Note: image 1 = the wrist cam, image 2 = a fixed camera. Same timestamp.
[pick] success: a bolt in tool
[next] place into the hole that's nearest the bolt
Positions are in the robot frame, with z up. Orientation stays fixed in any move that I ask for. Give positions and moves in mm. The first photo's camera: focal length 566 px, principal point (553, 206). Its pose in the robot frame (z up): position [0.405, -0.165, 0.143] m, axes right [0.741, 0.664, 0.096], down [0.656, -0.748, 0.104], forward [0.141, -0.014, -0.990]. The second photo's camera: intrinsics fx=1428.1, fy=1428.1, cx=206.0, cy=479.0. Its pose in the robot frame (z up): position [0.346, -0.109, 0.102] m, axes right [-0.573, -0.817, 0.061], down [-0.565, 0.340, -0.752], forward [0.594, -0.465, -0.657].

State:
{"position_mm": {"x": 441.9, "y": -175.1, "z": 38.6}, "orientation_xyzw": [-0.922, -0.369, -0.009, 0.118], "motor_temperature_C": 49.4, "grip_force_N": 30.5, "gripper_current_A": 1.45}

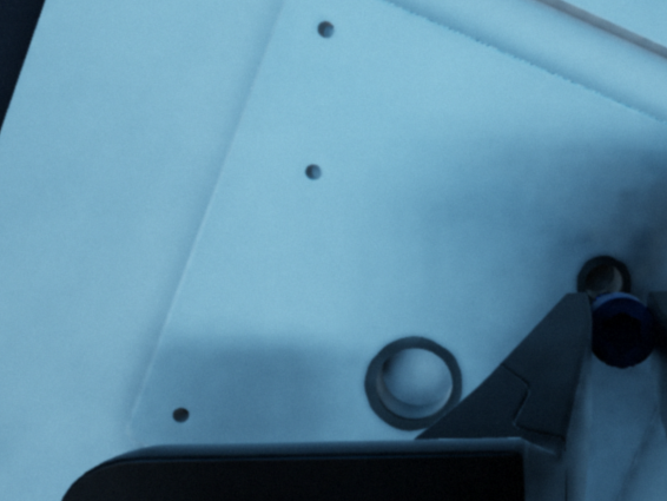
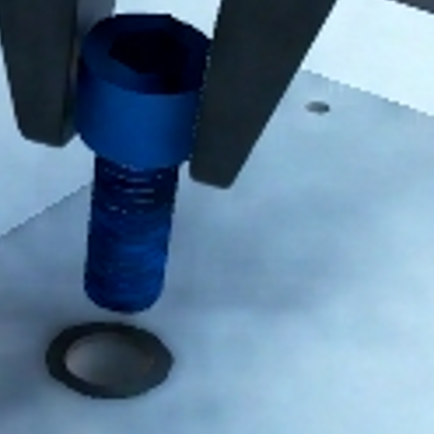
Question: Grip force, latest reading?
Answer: 30.5 N
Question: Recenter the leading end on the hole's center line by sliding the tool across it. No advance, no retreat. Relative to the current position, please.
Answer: {"x": -3.1, "y": 3.4, "z": 0.0}
